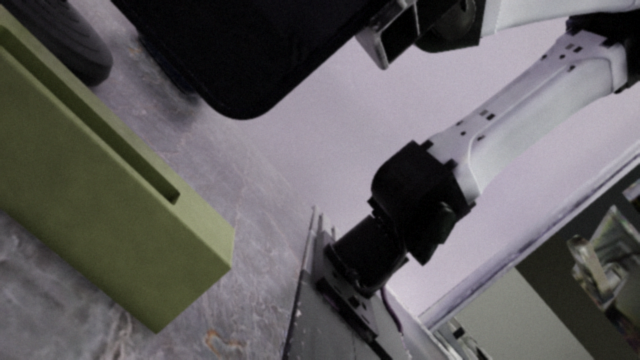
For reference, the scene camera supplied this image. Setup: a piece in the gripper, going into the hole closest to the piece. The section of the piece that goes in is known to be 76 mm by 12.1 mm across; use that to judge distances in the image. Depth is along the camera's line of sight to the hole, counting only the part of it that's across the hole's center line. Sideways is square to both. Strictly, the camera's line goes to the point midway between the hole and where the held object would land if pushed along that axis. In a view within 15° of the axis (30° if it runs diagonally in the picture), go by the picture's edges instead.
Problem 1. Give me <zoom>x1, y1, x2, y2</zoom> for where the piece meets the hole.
<zoom>0, 0, 360, 360</zoom>
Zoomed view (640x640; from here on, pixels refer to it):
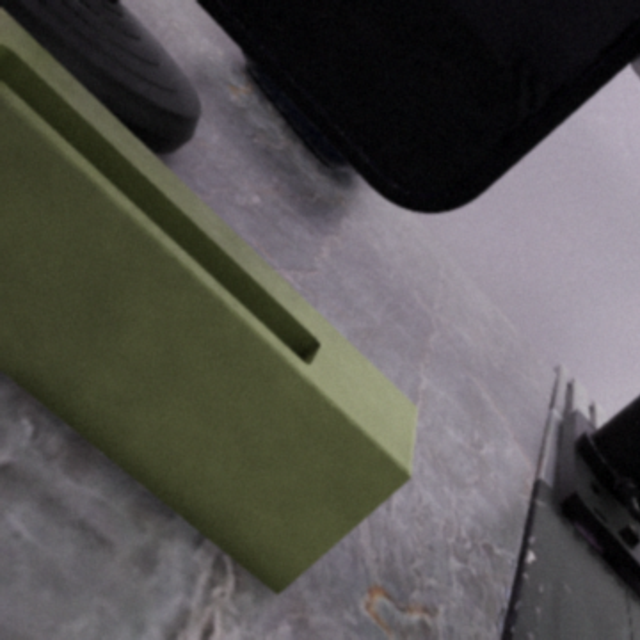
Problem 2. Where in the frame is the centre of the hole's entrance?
[161, 209]
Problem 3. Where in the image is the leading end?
[289, 92]
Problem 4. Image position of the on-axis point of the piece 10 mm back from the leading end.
[326, 56]
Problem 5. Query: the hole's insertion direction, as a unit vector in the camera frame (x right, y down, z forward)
[-0.75, 0.66, 0.07]
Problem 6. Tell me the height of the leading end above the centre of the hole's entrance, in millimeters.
33.1
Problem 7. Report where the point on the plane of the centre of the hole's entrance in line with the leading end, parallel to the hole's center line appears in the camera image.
[166, 208]
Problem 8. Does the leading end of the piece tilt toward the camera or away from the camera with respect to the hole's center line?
Away
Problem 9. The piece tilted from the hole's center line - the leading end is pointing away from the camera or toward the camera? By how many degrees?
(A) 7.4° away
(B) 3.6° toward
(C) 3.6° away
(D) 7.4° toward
A
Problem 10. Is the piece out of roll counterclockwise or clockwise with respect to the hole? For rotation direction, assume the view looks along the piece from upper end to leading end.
Clockwise
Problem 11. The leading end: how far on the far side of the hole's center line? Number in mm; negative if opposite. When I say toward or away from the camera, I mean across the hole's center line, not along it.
2.8
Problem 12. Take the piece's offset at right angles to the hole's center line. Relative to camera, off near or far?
Far
